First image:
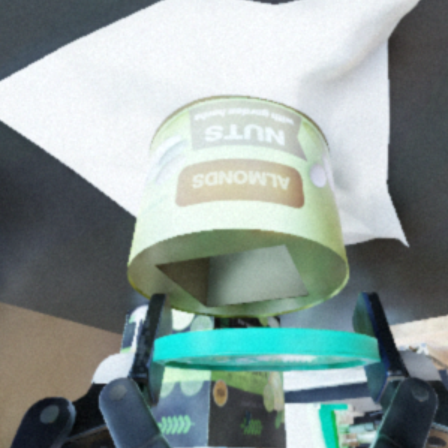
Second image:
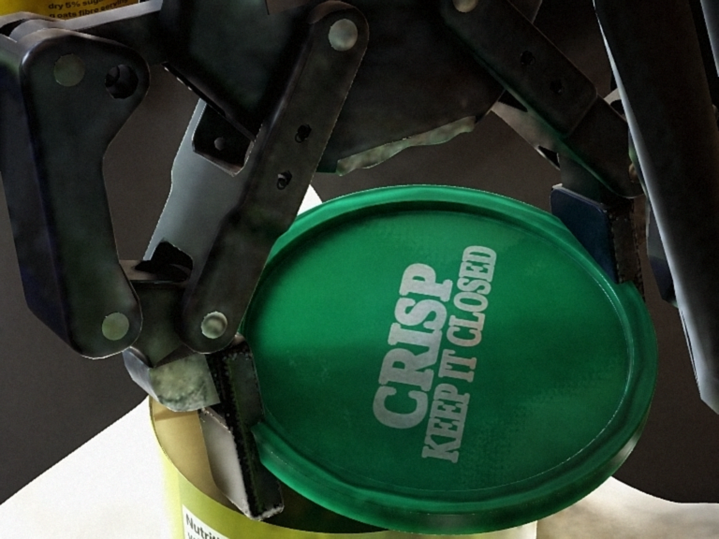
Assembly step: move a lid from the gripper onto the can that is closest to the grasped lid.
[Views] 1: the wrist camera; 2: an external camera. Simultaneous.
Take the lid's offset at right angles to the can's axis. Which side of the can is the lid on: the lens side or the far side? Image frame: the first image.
the far side
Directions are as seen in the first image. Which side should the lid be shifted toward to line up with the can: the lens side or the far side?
the lens side
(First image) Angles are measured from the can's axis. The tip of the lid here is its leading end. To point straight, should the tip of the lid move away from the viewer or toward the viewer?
away
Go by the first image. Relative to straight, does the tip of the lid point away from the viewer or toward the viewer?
toward
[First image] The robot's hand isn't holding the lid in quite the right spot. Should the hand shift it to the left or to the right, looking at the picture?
It should shift it to the left.
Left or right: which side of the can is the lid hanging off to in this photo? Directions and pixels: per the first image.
right
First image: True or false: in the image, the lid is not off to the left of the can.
True
